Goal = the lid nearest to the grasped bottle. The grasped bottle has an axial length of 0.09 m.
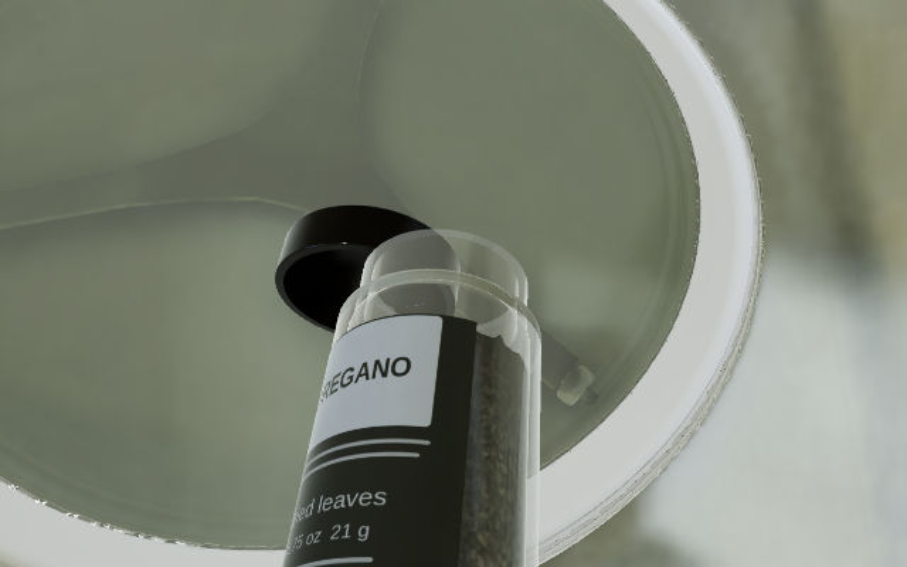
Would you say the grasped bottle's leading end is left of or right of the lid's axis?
right
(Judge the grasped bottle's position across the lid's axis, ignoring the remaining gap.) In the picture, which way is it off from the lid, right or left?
right
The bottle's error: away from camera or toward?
Toward the camera.
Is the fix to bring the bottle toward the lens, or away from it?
Away from the lens, 15.9 mm.
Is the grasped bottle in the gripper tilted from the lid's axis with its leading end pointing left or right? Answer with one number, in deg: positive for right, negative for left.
-1
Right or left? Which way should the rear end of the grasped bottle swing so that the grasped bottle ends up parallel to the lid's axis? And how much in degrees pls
1° left
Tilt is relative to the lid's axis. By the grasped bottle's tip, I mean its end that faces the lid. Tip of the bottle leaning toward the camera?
No
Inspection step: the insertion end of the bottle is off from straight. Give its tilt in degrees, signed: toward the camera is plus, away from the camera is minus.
-6°
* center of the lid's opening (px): (365, 298)
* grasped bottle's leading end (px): (444, 285)
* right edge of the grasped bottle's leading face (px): (525, 298)
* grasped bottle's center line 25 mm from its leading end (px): (433, 379)
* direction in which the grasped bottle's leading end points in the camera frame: [0.08, -0.78, 0.63]
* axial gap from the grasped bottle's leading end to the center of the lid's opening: 2.5 mm
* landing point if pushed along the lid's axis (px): (446, 276)
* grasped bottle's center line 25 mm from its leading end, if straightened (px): (430, 385)
